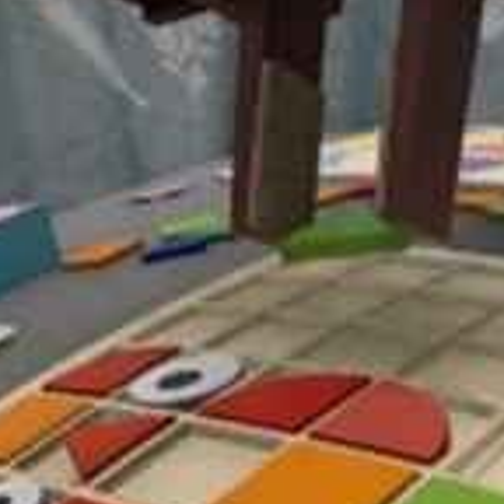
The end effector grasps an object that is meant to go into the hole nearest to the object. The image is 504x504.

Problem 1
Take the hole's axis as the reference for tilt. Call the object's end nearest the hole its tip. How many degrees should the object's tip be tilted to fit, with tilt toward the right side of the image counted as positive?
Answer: -4.1°
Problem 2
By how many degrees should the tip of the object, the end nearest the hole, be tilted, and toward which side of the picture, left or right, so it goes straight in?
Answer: 4.1° to the left
